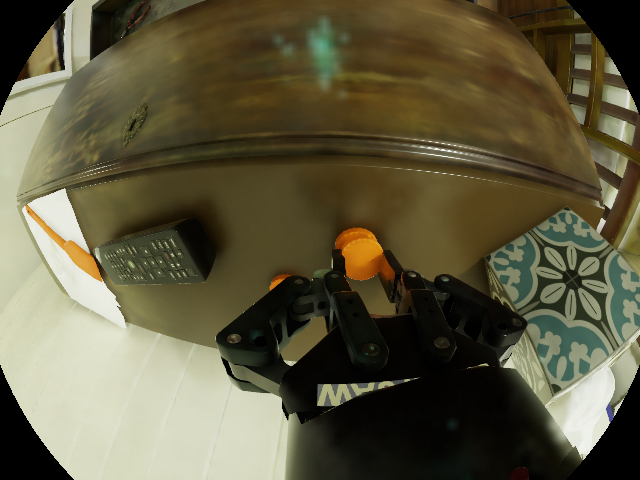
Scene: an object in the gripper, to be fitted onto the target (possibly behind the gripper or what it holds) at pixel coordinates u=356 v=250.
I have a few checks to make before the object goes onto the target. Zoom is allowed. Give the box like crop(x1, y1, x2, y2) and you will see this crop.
crop(310, 200, 410, 300)
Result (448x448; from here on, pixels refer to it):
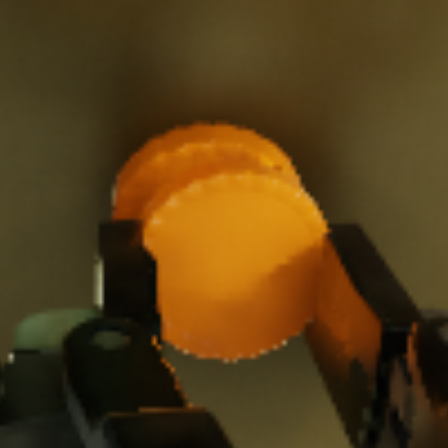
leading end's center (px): (228, 253)
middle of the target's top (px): (208, 227)
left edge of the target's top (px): (111, 235)
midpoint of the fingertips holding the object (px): (226, 279)
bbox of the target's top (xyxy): [113, 143, 306, 301]
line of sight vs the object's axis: 25 deg
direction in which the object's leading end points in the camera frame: [0.02, -0.33, 0.94]
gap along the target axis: 0.0052 m
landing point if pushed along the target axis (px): (226, 234)
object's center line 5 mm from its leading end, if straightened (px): (229, 273)

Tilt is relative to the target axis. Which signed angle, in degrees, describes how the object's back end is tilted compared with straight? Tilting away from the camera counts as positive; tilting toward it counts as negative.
-14°

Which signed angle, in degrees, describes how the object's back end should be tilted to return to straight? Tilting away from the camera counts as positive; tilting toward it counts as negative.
+14°

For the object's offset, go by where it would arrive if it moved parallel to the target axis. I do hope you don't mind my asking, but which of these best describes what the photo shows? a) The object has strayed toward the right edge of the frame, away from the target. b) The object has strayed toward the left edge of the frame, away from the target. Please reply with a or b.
a

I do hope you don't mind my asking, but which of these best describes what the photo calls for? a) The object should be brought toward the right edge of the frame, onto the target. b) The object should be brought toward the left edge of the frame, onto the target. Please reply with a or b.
b

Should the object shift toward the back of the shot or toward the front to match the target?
Toward the front

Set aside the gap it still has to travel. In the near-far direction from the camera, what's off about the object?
It's too far from the camera.
